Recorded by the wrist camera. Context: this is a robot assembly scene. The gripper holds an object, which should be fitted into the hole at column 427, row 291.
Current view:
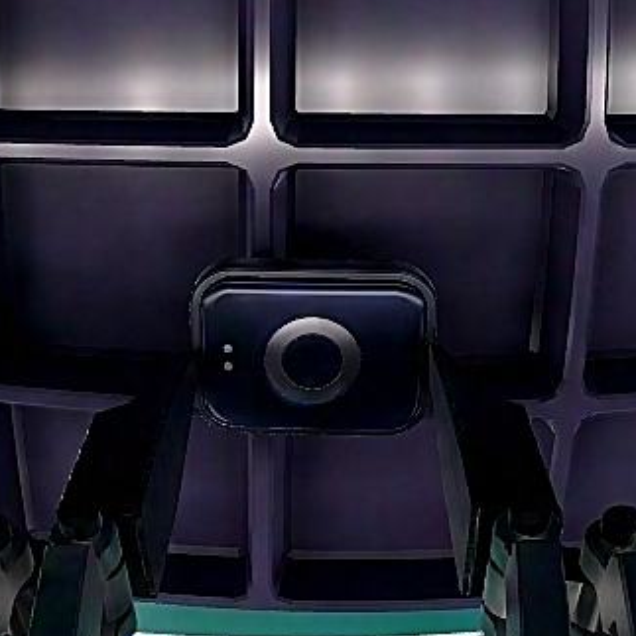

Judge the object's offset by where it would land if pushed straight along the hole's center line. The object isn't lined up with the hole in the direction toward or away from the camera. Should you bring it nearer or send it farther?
Nearer

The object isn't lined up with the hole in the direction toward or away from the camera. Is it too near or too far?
Too far

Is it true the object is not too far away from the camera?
No

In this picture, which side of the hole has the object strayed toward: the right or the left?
It has strayed toward the left.
